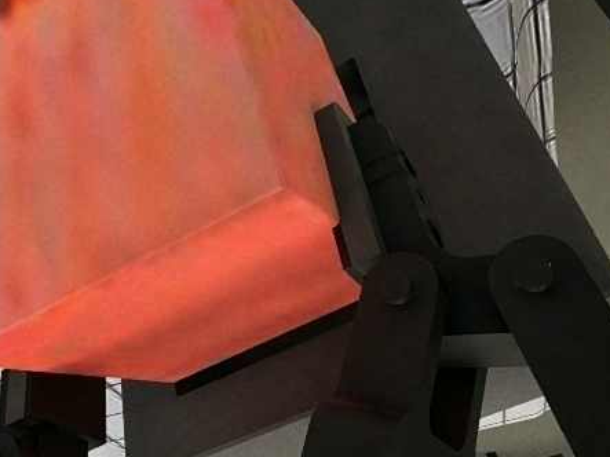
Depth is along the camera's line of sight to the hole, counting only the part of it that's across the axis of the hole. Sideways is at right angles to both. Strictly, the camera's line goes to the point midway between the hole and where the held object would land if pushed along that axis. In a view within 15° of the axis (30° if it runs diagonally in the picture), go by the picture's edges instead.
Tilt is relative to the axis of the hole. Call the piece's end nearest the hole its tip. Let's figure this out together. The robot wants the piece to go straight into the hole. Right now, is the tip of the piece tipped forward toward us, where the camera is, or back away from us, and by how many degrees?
Back away from us, 11 degrees.

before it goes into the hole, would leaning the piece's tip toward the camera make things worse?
no

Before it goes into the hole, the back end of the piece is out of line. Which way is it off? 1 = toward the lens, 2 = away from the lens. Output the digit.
1

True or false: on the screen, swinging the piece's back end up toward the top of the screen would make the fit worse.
False

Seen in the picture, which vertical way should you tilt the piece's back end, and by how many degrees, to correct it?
Up, 4°

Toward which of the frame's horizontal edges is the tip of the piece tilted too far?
Toward the top edge
